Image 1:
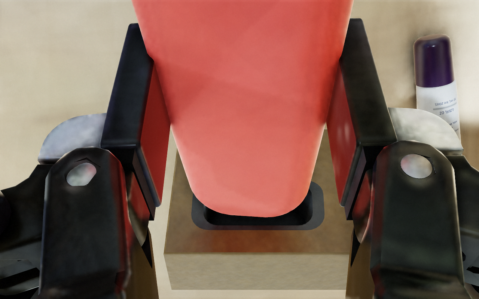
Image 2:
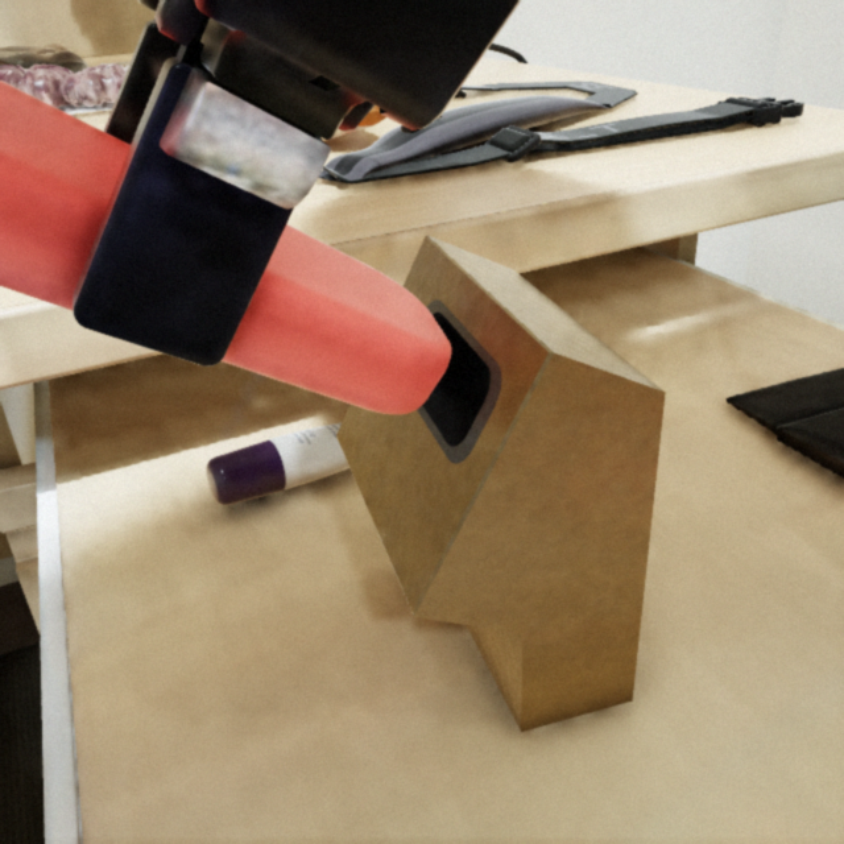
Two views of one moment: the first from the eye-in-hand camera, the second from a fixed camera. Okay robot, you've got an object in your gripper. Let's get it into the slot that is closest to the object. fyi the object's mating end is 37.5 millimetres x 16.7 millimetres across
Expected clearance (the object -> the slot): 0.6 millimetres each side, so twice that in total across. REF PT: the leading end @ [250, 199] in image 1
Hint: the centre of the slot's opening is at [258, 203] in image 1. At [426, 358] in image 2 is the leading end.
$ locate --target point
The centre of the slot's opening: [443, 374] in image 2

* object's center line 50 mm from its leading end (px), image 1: [246, 94]
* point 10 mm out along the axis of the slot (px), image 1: [260, 186]
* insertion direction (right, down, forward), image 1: [-0.01, 0.68, 0.73]
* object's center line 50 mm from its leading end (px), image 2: [191, 258]
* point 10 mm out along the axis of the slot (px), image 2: [401, 361]
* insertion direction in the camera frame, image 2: [0.86, 0.24, 0.44]
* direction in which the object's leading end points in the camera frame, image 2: [0.80, 0.30, 0.52]
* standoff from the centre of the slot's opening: 6.7 mm
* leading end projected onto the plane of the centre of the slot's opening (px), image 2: [454, 367]
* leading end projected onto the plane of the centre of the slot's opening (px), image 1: [250, 211]
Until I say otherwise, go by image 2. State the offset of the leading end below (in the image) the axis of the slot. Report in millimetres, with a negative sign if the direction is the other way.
-2.0
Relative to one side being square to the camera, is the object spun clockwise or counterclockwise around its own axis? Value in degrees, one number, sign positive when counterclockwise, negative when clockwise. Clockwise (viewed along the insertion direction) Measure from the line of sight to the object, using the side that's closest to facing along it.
-20
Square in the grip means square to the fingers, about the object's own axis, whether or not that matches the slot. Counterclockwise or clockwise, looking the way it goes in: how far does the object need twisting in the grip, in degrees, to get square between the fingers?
counterclockwise, 5 degrees
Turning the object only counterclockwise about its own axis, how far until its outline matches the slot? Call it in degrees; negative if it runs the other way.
+6
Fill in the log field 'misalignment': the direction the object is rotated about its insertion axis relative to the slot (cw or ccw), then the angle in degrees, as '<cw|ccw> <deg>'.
cw 6
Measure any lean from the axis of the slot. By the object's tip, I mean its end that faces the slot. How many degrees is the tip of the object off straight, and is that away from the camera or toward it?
5°, away from the camera
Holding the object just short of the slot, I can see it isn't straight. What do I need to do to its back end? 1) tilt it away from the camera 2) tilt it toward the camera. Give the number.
1
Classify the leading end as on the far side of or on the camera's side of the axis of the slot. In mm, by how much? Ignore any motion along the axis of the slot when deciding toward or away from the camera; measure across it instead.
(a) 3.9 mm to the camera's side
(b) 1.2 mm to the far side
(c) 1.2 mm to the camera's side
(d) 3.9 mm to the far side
a
